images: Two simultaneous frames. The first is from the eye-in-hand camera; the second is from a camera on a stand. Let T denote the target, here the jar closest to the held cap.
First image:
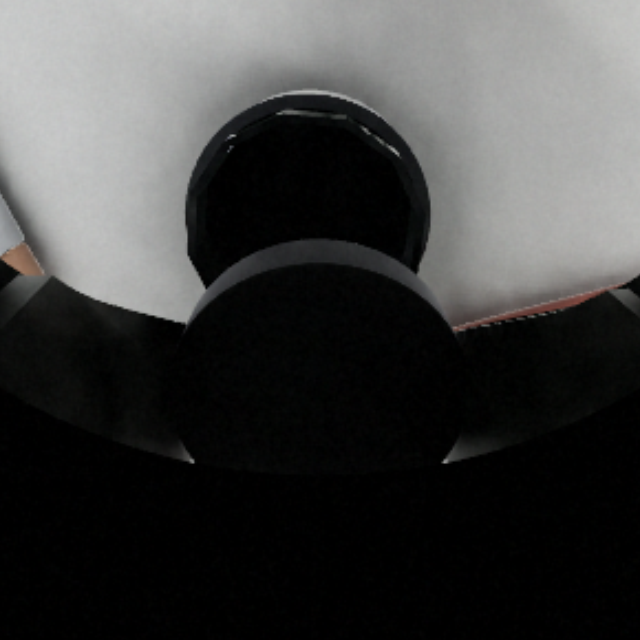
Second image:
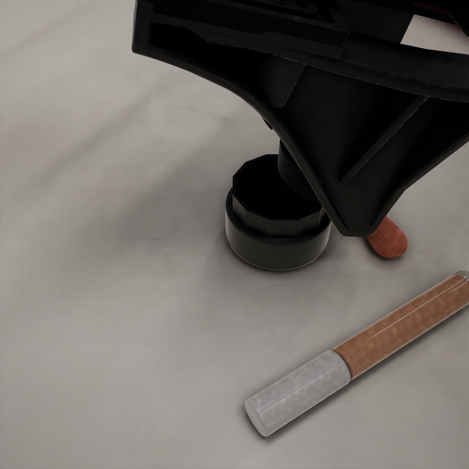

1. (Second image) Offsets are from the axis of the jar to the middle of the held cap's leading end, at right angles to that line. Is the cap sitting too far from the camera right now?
Yes
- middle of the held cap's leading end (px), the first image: [318, 368]
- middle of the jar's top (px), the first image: [304, 235]
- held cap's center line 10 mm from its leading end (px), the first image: [319, 398]
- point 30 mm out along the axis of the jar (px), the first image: [294, 300]
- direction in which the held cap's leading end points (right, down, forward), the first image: [-0.02, -0.23, 0.97]
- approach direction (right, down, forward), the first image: [0.00, -0.21, 0.98]
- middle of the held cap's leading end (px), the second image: [334, 167]
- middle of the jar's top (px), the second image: [281, 185]
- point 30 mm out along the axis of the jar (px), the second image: [286, 125]
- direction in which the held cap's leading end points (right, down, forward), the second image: [-0.01, 0.69, 0.72]
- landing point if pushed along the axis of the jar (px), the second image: [333, 178]
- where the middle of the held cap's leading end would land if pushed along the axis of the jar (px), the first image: [319, 354]

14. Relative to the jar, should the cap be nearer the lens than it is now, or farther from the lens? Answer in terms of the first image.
Nearer

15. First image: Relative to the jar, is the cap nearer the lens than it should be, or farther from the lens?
Farther

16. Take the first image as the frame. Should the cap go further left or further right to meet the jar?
left

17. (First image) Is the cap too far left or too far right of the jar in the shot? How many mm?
Right, 4.3 mm
